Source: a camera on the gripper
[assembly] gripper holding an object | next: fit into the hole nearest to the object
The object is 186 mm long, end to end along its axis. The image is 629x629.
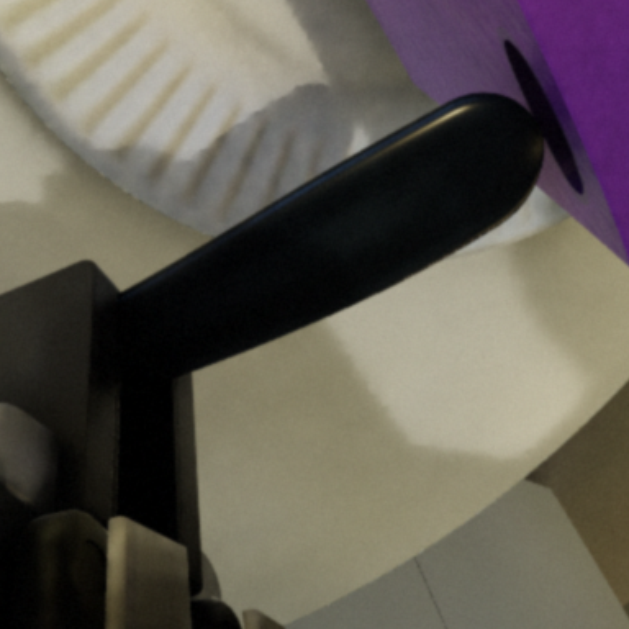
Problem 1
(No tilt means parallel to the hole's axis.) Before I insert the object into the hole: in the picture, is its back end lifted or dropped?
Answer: Lifted

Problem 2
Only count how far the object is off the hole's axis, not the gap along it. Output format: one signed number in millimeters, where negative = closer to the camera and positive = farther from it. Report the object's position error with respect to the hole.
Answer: 2

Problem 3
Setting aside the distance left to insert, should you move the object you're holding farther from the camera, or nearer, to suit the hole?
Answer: Nearer
